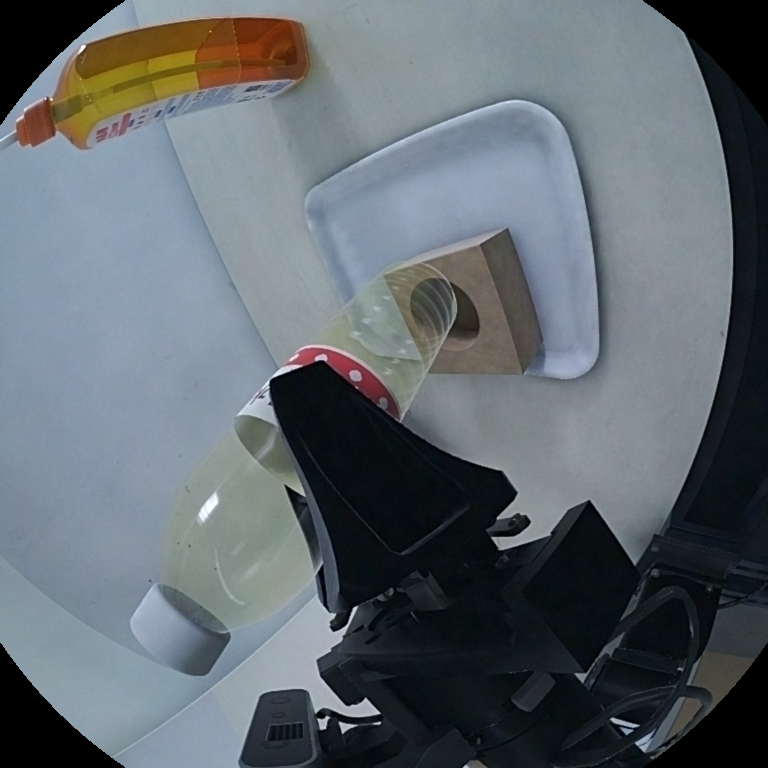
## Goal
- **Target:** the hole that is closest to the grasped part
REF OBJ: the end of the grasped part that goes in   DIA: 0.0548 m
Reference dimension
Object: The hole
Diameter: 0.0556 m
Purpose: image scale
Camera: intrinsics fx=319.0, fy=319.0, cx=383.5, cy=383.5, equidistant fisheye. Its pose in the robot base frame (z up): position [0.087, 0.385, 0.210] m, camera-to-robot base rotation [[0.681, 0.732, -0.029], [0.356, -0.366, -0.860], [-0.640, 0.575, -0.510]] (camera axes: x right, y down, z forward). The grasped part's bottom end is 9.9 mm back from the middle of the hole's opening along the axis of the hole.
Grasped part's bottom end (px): [420, 293]
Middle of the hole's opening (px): [443, 316]
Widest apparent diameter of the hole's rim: 81 px
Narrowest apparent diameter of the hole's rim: 59 px
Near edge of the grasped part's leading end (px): [443, 273]
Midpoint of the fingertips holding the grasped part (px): [298, 426]
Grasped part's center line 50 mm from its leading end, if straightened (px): [368, 330]
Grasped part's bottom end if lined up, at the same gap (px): [435, 322]
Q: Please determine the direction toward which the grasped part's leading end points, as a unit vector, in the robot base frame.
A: [-0.21, -0.15, -0.97]
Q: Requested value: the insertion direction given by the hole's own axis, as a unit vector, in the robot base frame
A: [0.00, 0.00, -1.00]
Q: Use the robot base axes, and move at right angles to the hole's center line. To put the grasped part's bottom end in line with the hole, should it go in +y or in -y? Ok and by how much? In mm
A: -y, 8.7 mm
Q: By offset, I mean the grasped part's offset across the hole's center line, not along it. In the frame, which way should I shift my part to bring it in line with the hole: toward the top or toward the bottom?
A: bottom
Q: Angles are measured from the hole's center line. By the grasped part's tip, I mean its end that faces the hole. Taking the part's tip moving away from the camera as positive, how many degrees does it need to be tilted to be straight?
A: -10°
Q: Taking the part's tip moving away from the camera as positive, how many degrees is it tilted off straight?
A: 10°
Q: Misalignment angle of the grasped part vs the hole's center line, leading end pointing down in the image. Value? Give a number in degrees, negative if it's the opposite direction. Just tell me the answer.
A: -11
